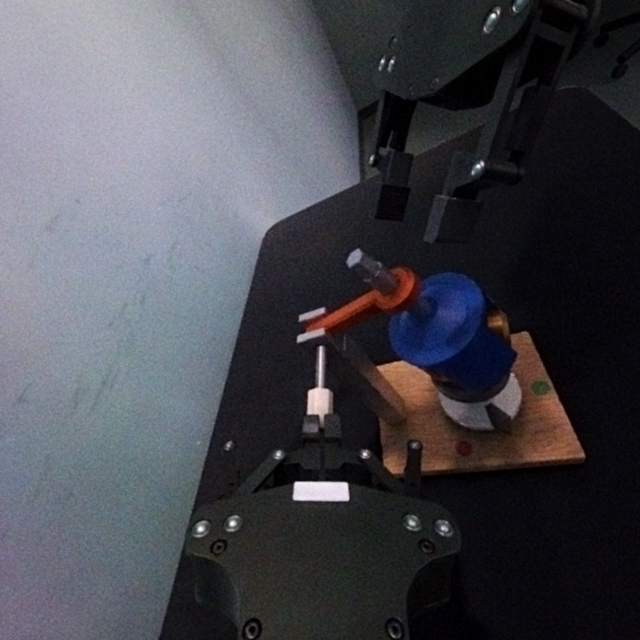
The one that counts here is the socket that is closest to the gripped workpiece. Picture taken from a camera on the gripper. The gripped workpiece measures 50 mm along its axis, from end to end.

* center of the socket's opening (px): (318, 346)
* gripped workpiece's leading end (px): (321, 347)
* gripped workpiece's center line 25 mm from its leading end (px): (320, 386)
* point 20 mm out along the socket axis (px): (316, 375)
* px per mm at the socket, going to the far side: 0.8
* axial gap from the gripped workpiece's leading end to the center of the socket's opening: 2.8 mm
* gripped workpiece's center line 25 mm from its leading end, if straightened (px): (320, 384)
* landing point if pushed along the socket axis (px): (322, 343)

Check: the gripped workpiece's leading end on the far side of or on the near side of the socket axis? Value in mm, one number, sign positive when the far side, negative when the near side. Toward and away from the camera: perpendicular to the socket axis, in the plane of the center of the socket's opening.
-4.1

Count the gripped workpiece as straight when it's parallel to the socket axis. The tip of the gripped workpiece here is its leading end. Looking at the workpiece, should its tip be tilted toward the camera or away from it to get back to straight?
away

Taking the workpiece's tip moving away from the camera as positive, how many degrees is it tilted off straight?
-8°
